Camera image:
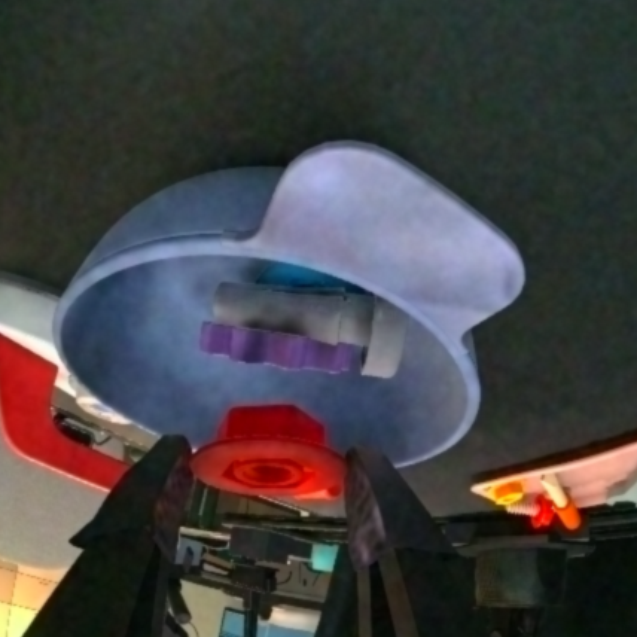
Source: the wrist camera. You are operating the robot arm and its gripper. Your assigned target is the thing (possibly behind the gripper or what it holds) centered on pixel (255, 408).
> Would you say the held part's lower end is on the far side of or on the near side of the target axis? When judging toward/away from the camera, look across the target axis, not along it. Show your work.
Leading end at [270, 428], target at [255, 408]
Gap along the axis ≈ 8.8 mm
Pushed straight in, it lands at [276, 396]
Its miss has a component of 15.7 px to the near side
Scale that way ≈ 1.53 px/mm
Offset = 15.7 / 1.53 = 10.3 mm
Answer: Near side
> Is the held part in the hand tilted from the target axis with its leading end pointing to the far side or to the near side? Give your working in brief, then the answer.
If it were straight, the held part would be seen about 70° from end-on
It's seen about 64° from end-on
Its tail end leans 70 - 64 = 6° to the near side, so its leading end points to the far side
Answer: Far side
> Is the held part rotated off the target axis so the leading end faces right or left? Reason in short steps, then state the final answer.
Leading end at [270, 428]
10 mm back along its center line: [268, 466]
If it were straight, that would be at [262, 467]
The difference has a component of 5.8 px right
At about 4.23 px/mm, that's 5.8 / 4.23 = 1.4 mm
Its tail end leans asin(1.4 / 10) = 8° that way, so its leading end points left
Answer: Left
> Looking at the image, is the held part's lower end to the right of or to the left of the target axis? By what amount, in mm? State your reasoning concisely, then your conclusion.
Leading end at [270, 428], target at [255, 408]
Gap along the axis ≈ 8.8 mm
Pushed straight in, it lands at [276, 396]
Its miss has a component of 18.6 px right
Scale that way ≈ 3.74 px/mm
Offset = 18.6 / 3.74 = 5.0 mm
Answer: 5.0 mm right
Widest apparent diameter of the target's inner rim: 412 px
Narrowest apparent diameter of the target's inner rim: 199 px
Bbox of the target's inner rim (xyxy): [63, 257, 467, 469]
